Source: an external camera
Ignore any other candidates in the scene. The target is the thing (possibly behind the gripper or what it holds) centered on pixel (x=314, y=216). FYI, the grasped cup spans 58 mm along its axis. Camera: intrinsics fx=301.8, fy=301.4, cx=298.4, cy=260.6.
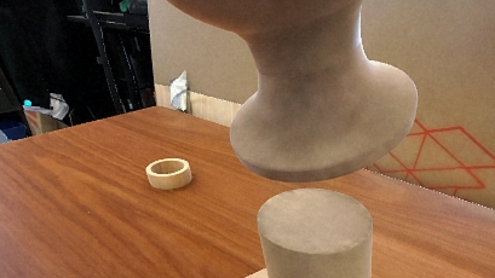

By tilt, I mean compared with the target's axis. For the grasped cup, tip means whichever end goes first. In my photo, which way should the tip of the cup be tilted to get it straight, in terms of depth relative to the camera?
Toward the camera
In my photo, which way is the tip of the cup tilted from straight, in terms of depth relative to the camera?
Away from the camera
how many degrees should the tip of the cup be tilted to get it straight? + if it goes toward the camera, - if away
+13°
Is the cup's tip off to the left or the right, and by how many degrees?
The right, 13°
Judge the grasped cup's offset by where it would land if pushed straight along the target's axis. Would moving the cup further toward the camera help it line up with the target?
Yes
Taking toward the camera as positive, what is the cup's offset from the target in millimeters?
-4 mm
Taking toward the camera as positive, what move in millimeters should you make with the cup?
4 mm
